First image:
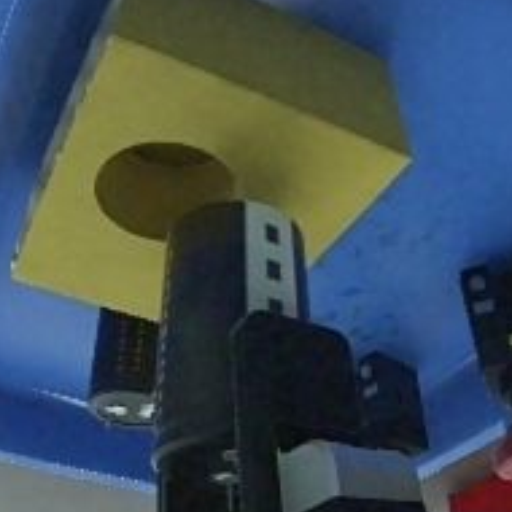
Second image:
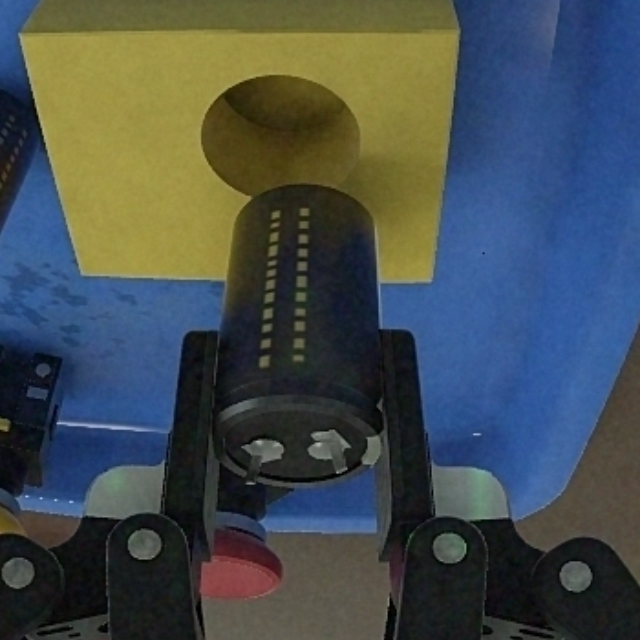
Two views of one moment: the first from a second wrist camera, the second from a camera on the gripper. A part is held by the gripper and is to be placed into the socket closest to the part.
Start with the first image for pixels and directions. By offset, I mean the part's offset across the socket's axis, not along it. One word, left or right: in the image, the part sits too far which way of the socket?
right
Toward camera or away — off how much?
0.9 mm away from the camera.
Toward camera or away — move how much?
0.9 mm toward the camera.
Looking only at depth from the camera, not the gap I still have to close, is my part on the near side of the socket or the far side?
It's on the far side.
